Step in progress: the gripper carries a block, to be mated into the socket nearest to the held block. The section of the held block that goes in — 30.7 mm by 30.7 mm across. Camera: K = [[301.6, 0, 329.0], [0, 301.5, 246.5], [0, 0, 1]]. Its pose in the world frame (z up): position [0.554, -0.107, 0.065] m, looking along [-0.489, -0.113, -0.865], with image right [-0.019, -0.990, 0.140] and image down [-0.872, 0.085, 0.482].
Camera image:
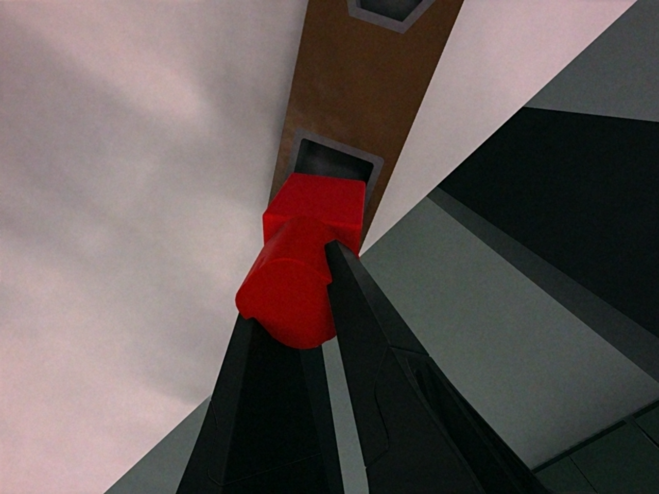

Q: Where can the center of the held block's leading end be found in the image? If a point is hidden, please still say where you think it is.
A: (325, 210)
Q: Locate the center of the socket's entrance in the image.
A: (327, 186)
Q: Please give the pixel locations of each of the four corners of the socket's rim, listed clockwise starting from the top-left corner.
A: (301, 137), (374, 163), (350, 229), (286, 205)
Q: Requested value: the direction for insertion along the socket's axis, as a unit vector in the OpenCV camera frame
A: [0.23, -0.47, 0.85]
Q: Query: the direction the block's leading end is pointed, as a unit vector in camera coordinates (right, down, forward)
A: [0.13, -0.55, 0.83]
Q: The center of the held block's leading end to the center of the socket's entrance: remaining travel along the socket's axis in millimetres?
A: 5.5 mm
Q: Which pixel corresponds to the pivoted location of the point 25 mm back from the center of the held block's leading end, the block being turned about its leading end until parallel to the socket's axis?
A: (308, 236)
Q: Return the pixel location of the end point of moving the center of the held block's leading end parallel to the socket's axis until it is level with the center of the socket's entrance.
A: (328, 206)
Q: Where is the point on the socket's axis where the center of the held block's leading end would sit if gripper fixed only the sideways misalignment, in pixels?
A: (324, 190)
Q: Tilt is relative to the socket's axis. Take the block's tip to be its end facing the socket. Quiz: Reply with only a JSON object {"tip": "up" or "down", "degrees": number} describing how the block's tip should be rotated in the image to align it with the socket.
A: {"tip": "down", "degrees": 5}
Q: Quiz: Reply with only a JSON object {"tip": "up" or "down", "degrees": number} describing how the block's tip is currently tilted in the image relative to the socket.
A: {"tip": "up", "degrees": 5}
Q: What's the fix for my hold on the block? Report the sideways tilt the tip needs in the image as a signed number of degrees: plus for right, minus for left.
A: 6°
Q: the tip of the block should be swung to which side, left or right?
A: right
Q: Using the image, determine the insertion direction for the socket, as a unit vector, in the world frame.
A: [-0.01, -0.36, -0.93]
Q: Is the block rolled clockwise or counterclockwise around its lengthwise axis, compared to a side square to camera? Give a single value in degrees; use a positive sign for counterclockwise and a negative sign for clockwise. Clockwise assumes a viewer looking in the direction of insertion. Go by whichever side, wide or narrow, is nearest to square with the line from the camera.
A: +12
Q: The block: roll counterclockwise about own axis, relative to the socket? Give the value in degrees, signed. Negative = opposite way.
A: +12
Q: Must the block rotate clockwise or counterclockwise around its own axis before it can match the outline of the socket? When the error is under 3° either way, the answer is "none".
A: clockwise
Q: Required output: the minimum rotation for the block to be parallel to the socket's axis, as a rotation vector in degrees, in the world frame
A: [-6, 4, -2]
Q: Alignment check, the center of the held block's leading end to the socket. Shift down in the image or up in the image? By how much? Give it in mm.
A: 9.2 mm up
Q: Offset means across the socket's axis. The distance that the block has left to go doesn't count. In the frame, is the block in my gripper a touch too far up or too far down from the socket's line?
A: down
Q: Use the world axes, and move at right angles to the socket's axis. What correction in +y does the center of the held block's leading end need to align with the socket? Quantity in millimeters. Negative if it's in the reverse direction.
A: +0.2
